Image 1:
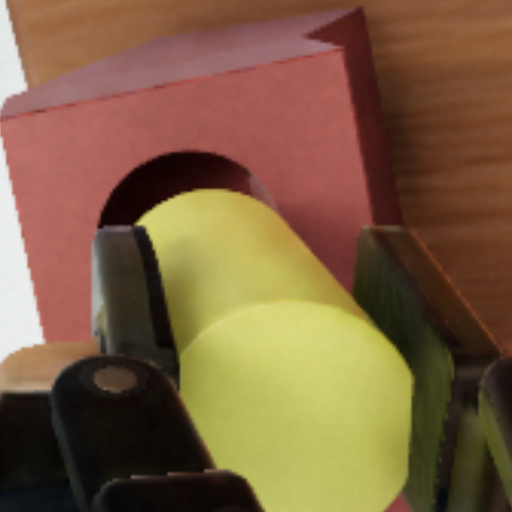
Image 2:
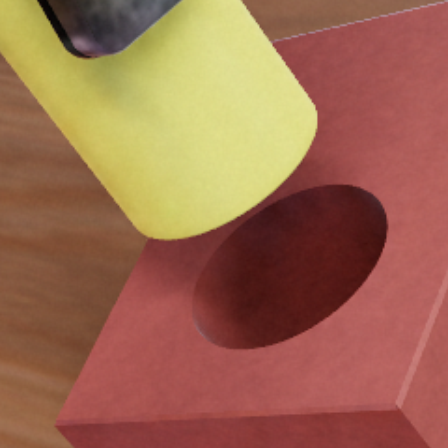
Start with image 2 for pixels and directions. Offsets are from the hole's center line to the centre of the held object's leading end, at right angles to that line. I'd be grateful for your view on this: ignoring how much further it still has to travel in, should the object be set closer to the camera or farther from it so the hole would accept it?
closer
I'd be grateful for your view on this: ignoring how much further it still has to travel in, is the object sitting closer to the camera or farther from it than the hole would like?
farther
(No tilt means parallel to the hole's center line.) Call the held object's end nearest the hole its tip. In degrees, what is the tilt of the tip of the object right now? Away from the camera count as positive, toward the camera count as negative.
-3°
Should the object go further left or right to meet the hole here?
left
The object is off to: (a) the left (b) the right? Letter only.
b
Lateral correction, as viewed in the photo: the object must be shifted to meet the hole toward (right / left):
Left
